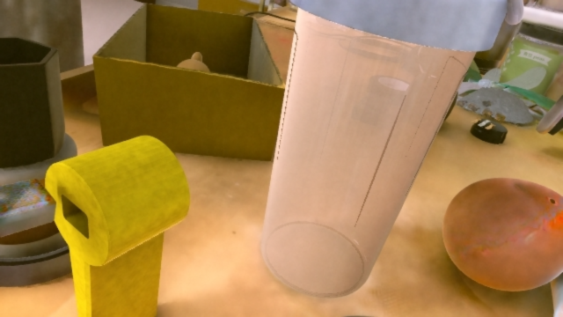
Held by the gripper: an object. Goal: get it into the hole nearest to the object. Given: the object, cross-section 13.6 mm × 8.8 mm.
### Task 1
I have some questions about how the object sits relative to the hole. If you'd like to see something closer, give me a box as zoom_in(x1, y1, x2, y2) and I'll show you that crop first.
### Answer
zoom_in(0, 90, 140, 230)
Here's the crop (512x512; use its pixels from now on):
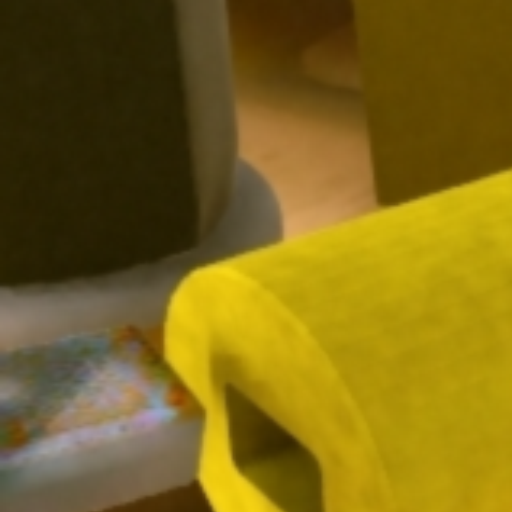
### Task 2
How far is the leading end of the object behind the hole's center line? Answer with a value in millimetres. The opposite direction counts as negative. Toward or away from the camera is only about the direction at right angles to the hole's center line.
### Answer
0
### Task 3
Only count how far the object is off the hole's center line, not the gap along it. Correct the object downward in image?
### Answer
Yes
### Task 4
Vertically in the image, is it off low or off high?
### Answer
High
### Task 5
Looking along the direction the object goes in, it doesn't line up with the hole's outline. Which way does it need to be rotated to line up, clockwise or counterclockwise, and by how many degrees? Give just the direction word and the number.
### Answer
counterclockwise 8
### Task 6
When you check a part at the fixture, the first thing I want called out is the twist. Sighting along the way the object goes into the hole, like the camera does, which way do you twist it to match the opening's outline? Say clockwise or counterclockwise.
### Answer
counterclockwise
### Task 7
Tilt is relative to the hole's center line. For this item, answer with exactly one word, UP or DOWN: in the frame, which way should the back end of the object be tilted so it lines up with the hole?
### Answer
DOWN
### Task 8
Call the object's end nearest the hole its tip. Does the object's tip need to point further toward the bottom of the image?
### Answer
No
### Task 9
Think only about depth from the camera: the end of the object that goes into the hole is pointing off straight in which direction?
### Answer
Away from the camera
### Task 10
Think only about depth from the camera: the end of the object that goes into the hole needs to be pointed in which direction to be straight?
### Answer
Toward the camera
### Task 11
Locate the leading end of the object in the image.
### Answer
(171, 400)
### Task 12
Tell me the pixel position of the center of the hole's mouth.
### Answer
(274, 463)
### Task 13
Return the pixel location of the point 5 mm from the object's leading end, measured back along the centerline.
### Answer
(109, 416)
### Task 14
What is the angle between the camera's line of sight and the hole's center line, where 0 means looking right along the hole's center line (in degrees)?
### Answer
69
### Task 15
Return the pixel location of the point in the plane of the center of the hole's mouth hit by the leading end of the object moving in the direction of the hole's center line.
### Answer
(232, 377)
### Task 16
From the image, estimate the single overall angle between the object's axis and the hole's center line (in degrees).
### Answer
7
